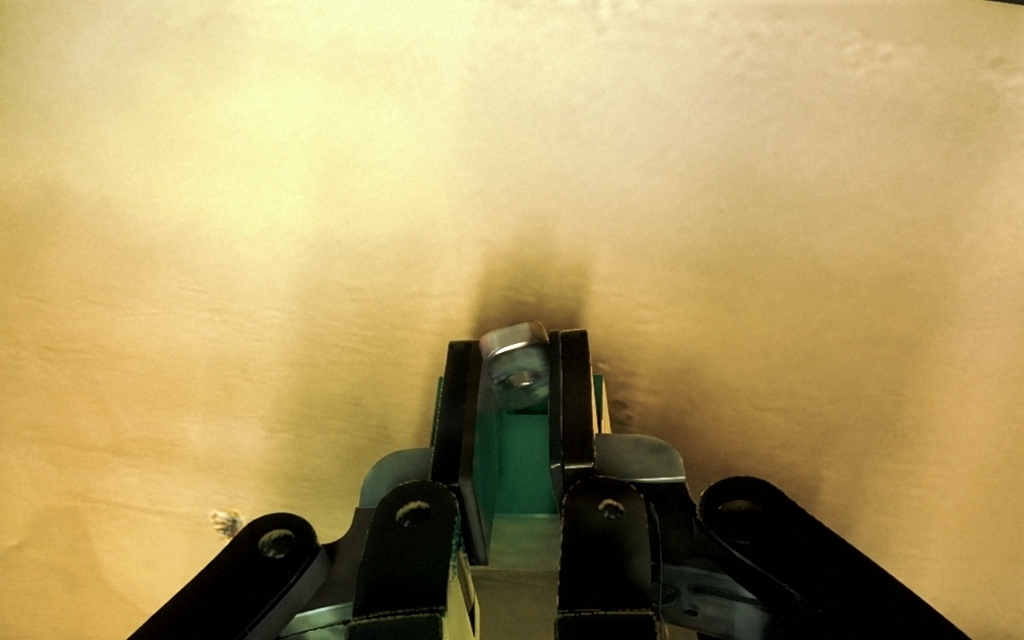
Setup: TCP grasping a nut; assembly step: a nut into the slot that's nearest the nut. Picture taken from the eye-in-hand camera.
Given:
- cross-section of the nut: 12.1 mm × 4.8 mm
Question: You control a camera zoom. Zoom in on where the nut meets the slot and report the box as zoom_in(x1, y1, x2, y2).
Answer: zoom_in(450, 280, 610, 440)
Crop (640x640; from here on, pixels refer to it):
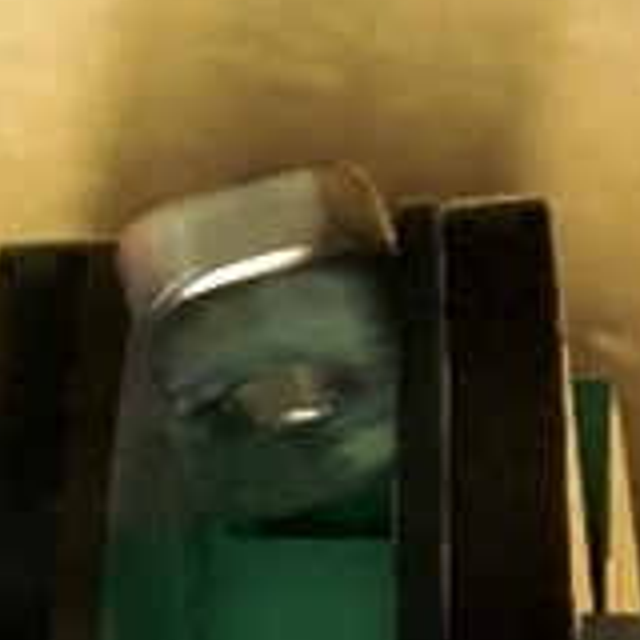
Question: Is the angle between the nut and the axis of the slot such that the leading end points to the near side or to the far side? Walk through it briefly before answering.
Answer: Leading end at (308, 465)
20 mm back along its center line: (261, 281)
If it were straight, that would be at (250, 243)
The difference has a component of 38.9 px to the near side
At about 18.57 px/mm, that's 38.9 / 18.57 = 2.1 mm
Its back end leans asin(2.1 / 20) = 6° that way, so its leading end points to the far side
Answer: Far side
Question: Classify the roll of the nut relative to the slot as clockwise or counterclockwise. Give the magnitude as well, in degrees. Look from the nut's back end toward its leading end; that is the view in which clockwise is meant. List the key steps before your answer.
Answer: Across its leading end, its midline runs from (207, 493) to (408, 437)
Matched to the slot, that would run from (204, 464) to (412, 466)
So it's rolled about 18° counterclockwise
Answer: Counterclockwise, 18 degrees
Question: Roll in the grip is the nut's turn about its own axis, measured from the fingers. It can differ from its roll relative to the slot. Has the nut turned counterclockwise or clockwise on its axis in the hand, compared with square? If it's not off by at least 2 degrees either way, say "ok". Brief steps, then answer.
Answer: Across its leading end, its midline runs from (207, 493) to (408, 437)
Square in the fingers, that would run from (204, 474) to (412, 456)
So it's rolled about 12° counterclockwise
Answer: Counterclockwise
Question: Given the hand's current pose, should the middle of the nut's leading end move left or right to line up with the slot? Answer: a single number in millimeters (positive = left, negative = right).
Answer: -2.2
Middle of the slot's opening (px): (359, 485)
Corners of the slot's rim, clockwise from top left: (231, 433), (496, 431), (491, 539), (221, 540)
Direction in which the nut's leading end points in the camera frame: [0.12, 0.48, 0.87]
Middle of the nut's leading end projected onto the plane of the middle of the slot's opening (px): (317, 500)
